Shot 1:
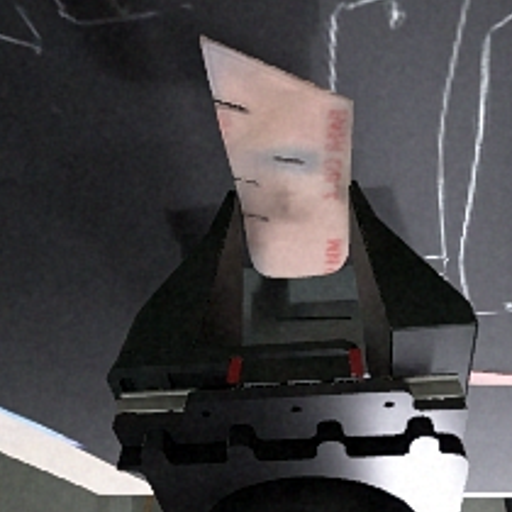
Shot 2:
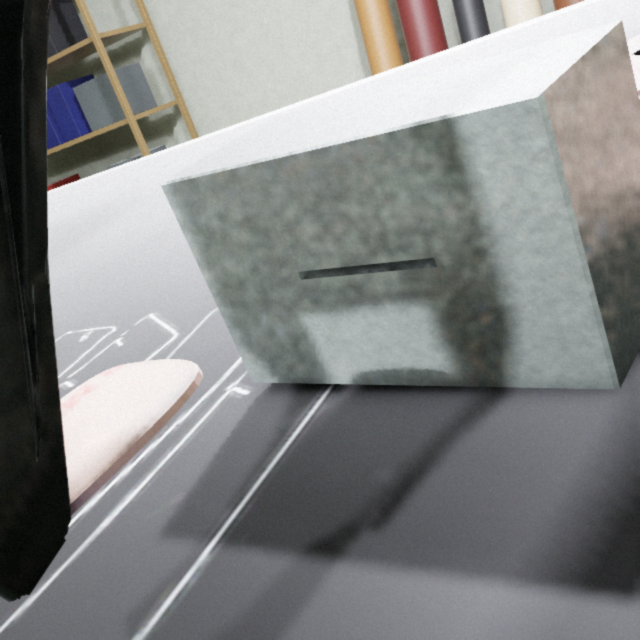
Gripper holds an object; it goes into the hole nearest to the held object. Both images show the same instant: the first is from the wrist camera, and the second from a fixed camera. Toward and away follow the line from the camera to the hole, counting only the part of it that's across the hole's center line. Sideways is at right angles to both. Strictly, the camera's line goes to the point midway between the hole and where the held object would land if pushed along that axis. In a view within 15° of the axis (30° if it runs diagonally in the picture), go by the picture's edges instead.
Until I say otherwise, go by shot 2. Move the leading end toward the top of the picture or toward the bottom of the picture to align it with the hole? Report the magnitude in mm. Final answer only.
down, 14.2 mm

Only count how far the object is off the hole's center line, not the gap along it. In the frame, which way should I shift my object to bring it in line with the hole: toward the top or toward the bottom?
bottom

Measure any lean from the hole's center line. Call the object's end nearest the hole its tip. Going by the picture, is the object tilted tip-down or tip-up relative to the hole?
tip-up

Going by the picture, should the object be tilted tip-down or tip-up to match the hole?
tip-down

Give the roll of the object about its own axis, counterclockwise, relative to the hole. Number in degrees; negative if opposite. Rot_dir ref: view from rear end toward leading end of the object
4

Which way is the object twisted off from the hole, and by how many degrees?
Counterclockwise, 4°
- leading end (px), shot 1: (304, 275)
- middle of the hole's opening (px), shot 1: (312, 318)
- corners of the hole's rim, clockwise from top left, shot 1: (275, 317), (351, 316), (351, 319), (274, 321)
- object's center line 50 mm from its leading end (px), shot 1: (286, 189)
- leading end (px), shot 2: (154, 363)
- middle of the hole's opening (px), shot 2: (362, 269)
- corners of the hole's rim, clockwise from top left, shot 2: (297, 271), (434, 257), (437, 266), (300, 279)
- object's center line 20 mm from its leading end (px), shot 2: (81, 433)
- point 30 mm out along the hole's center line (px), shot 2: (295, 332)
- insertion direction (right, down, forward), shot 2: [0.54, -0.51, 0.67]
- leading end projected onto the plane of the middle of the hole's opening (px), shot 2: (332, 219)
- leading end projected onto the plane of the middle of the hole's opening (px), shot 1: (318, 341)

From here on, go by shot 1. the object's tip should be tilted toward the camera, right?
no

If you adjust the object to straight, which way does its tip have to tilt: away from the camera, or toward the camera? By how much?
Away from the camera, 5 degrees
